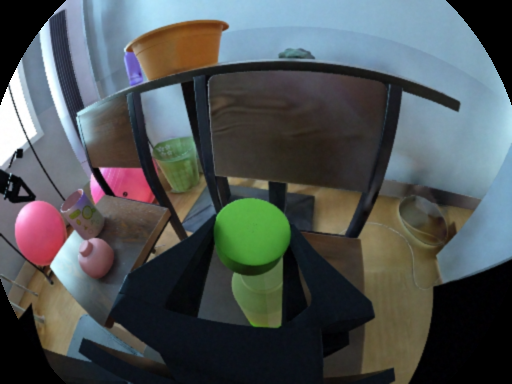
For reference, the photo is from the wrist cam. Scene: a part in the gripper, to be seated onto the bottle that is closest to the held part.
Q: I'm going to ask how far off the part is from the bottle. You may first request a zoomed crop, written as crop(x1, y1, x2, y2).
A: crop(160, 180, 290, 310)
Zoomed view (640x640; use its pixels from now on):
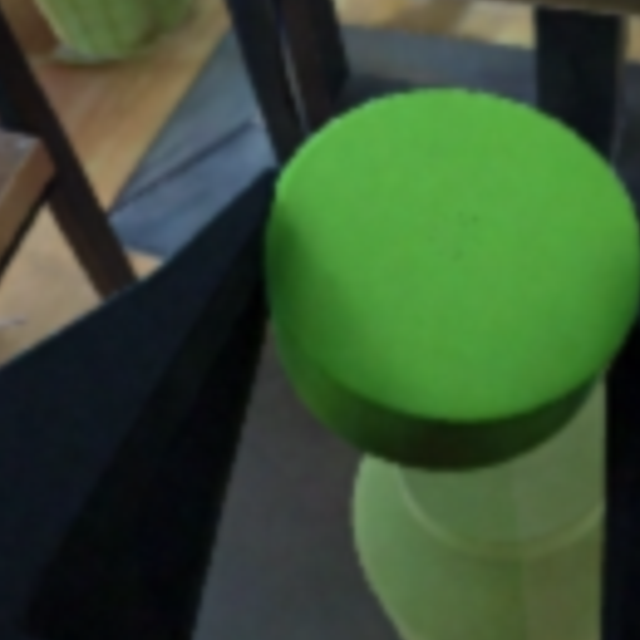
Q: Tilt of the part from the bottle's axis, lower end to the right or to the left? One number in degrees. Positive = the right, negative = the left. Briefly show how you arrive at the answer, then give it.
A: Lower end at (442, 312)
20 mm back along its center line: (456, 243)
If it were straight, that would be at (427, 227)
The difference has a component of 27.0 px to the right
At about 7.98 px/mm, that's 27.0 / 7.98 = 3.4 mm
Its back end leans asin(3.4 / 20) = 10° that way, so its lower end points to the left
Answer: -10
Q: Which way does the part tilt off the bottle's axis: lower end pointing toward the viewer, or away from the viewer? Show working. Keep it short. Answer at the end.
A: Lower end at (442, 312)
20 mm back along its center line: (456, 243)
If it were straight, that would be at (427, 227)
The difference has a component of 17.8 px toward the viewer
At about 6.28 px/mm, that's 17.8 / 6.28 = 2.8 mm
Its back end leans asin(2.8 / 20) = 8° that way, so its lower end points away from the viewer
Answer: Away
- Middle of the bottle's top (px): (507, 435)
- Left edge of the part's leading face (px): (272, 319)
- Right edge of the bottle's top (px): (622, 416)
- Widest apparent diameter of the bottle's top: 233 px
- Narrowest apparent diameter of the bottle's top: 205 px
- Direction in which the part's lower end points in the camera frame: [-0.11, 0.66, 0.75]
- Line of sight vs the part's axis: 26°
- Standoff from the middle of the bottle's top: 40.2 mm
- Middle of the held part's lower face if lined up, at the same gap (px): (496, 317)
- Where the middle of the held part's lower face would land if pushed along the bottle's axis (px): (464, 430)
